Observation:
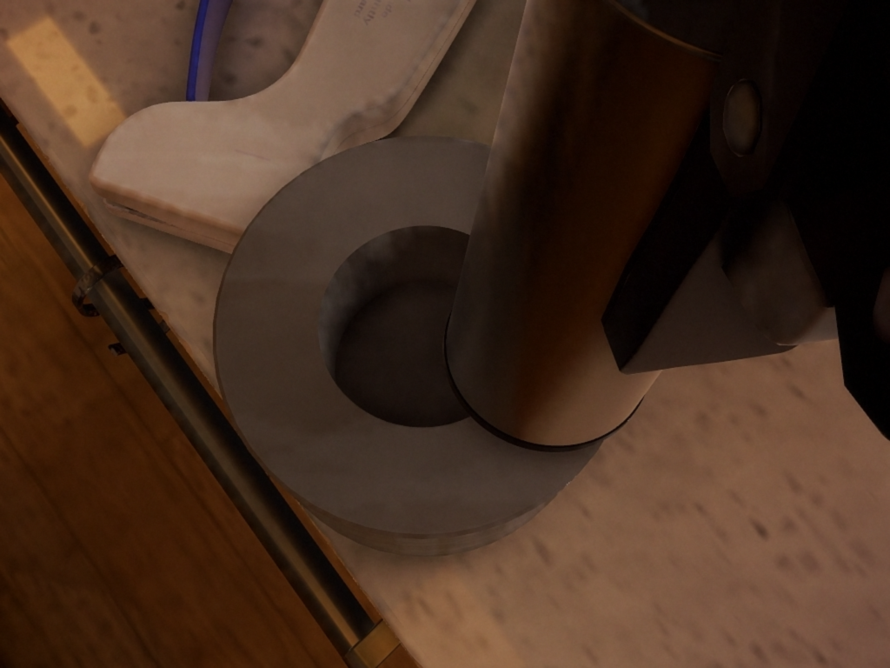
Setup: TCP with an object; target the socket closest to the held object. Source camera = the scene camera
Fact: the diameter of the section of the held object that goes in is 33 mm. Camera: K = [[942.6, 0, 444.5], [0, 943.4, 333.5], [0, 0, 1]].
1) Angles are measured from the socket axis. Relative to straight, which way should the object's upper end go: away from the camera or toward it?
Its upper end should go toward the camera.
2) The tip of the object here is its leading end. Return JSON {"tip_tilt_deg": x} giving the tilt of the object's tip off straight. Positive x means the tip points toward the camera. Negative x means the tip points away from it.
{"tip_tilt_deg": 11.7}
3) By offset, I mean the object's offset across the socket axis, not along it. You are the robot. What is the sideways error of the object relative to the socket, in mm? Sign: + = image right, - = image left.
+20.7 mm
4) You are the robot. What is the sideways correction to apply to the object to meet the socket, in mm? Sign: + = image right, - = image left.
-20.7 mm
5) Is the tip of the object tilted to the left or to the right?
The tip is tilted to the left.
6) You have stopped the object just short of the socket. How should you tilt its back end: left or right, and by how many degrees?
Left, 3.5°
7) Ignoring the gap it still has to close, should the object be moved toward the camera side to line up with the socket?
No
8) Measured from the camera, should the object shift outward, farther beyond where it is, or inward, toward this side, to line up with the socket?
Outward
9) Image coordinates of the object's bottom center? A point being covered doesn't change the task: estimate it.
(545, 354)
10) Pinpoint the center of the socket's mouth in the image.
(423, 323)
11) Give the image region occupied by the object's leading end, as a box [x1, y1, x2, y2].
[442, 265, 647, 452]
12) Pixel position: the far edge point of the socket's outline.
(442, 226)
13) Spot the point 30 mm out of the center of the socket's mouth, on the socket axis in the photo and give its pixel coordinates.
(421, 260)
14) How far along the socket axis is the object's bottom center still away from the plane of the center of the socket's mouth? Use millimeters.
13.2 mm
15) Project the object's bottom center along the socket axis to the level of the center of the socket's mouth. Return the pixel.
(537, 375)
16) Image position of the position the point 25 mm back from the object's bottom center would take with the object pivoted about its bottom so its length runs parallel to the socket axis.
(567, 303)
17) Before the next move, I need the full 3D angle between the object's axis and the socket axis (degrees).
12.2
